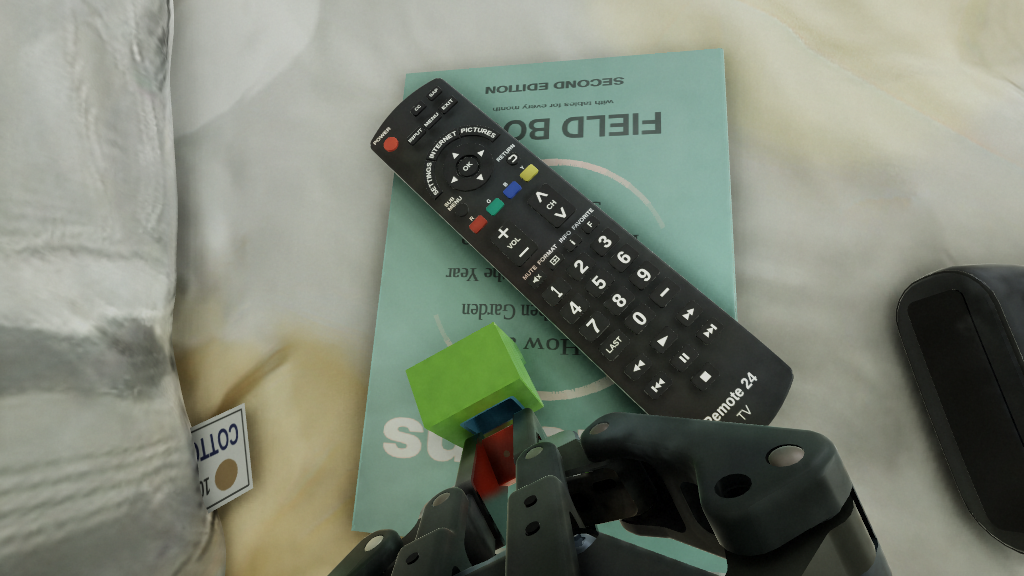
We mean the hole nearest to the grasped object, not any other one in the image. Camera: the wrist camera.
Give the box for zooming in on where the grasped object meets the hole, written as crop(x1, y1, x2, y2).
crop(460, 380, 580, 500)
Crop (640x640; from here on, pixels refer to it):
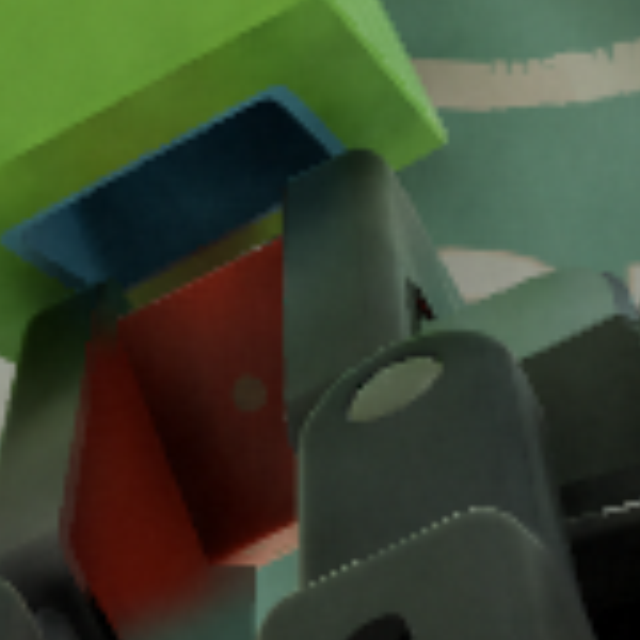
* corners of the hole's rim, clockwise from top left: (12, 234), (271, 92), (345, 168), (108, 297)
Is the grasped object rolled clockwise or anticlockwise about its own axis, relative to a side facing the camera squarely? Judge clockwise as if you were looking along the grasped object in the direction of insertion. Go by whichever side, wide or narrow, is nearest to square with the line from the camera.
anticlockwise
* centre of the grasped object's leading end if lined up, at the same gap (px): (208, 251)
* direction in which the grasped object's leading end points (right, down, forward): [-0.40, -0.81, 0.43]
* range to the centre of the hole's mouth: 17.4 cm
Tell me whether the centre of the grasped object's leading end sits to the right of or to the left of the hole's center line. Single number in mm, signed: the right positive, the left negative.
0
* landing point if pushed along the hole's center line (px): (206, 234)
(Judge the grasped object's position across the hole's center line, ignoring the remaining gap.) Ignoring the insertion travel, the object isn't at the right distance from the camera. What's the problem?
It's too far from the camera.
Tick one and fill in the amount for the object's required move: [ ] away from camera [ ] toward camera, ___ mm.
Toward camera, 8 mm
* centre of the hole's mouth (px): (186, 199)
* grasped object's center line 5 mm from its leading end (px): (258, 356)
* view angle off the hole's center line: 70°
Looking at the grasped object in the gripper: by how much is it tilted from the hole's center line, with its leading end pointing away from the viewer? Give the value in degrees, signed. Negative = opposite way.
-8
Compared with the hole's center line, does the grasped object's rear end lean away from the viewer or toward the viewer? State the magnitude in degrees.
8° away
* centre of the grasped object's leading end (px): (228, 285)
